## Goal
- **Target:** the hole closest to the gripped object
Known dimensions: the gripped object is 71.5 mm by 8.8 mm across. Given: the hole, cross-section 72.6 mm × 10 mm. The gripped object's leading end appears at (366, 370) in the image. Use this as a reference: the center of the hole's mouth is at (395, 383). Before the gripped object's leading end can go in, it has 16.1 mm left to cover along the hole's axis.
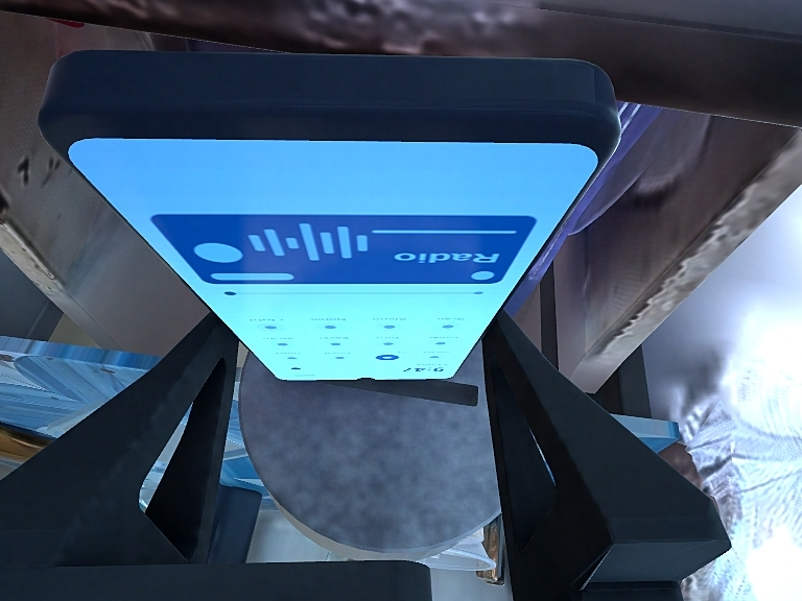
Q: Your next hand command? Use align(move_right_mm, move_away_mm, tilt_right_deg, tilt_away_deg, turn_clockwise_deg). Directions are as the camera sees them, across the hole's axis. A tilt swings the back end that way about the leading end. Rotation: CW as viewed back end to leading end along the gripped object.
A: align(13.1, 2.8, 1, 12, 9)
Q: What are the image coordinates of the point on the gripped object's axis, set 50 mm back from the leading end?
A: (362, 336)
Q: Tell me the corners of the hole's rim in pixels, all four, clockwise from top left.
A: (315, 360), (478, 386), (477, 407), (310, 381)
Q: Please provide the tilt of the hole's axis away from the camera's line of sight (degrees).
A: 23°
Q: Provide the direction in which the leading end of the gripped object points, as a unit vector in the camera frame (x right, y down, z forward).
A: [-0.04, 0.34, 0.94]
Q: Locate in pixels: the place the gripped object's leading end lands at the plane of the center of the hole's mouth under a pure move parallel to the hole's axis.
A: (364, 385)
